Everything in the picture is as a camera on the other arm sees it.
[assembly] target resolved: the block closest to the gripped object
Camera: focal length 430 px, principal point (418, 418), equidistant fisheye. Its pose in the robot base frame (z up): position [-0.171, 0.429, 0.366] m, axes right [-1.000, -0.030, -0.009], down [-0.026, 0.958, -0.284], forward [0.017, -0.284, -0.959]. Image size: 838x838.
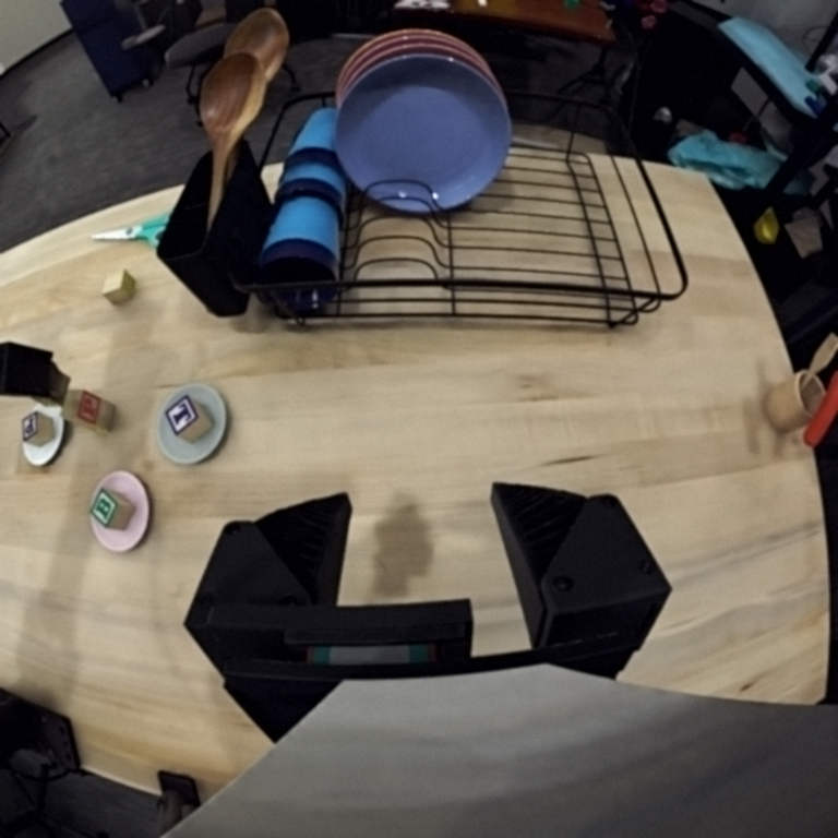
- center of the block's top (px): (71, 402)
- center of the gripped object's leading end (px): (58, 392)
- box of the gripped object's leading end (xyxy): [46, 378, 71, 407]
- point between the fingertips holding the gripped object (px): (51, 385)
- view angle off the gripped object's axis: 55°
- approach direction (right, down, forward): [0.01, 0.28, 0.96]
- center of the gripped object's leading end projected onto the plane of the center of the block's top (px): (70, 399)
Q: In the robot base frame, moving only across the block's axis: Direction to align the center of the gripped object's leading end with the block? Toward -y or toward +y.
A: +y
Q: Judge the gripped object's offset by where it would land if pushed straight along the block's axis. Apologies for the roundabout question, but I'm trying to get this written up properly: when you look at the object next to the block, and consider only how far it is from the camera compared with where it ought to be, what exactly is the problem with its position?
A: It's too far from the camera
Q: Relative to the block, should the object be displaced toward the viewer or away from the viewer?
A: Toward the viewer
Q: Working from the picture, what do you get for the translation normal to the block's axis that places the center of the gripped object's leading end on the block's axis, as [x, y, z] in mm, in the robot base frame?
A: [-2.2, 3.7, 0.0]
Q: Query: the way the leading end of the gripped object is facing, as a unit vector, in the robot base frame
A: [-0.04, 0.07, -1.00]
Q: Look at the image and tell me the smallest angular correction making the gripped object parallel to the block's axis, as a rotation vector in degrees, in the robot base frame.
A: [-4, -2, 0]
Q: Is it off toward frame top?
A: Yes
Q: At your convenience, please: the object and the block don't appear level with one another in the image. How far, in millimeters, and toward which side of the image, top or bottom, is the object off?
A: Toward the top, 3 mm
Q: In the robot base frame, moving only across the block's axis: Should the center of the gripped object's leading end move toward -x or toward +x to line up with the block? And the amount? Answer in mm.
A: -x, 2 mm
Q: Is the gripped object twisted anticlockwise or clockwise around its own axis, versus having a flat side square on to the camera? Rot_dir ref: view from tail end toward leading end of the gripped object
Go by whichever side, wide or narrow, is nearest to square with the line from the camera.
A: anticlockwise
